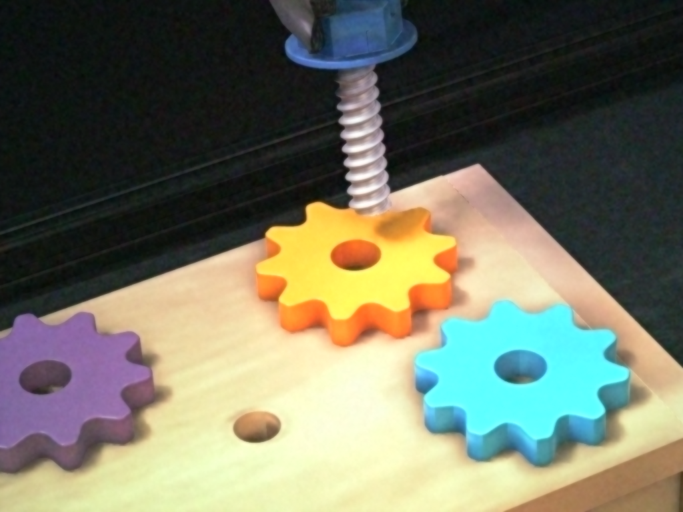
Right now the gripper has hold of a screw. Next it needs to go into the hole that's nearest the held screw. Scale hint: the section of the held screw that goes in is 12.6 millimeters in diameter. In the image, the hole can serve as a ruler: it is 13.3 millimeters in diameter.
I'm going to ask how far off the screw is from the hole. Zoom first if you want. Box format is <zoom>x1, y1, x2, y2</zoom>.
<zoom>170, 30, 470, 330</zoom>
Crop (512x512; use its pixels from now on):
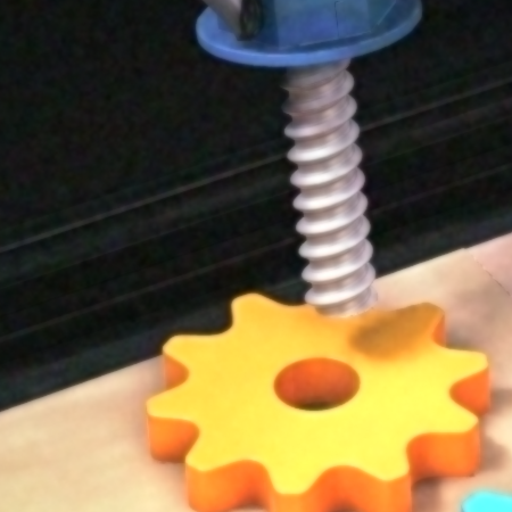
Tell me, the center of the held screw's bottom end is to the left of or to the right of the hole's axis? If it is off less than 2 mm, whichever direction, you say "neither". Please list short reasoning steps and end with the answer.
Bottom at [344, 303], hole at [316, 383]
Gap along the axis ≈ 9.6 mm
Pushed straight in, it lands at [347, 352]
Its miss has a component of 32.2 px right
Scale that way ≈ 6.41 px/mm
Offset = 32.2 / 6.41 = 5.0 mm
=> Right
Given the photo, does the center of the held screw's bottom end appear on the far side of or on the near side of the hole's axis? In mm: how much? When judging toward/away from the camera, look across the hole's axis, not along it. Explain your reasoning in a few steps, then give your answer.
Bottom at [344, 303], hole at [316, 383]
Gap along the axis ≈ 9.6 mm
Pushed straight in, it lands at [347, 352]
Its miss has a component of 29.4 px to the far side
Scale that way ≈ 3.93 px/mm
Offset = 29.4 / 3.93 = 7.5 mm
=> Far side, 7.5 mm
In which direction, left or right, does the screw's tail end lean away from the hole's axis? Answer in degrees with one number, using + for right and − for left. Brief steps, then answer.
Bottom at [344, 303]
30 mm back along its center line: [323, 125]
If it were straight, that would be at [335, 144]
The difference has a component of 10.6 px left
At about 6.6 px/mm, that's 10.6 / 6.6 = 1.6 mm
Its tail end leans asin(1.6 / 30) = 3° that way, so its bottom points right
=> -3
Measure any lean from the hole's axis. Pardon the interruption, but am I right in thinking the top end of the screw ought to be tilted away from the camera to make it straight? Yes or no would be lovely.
No
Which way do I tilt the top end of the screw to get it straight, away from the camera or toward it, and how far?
Toward the camera, 12 degrees
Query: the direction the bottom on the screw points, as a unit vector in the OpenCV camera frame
[0.11, 0.89, 0.43]
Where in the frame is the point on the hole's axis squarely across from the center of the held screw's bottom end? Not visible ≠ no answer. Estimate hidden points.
[313, 334]
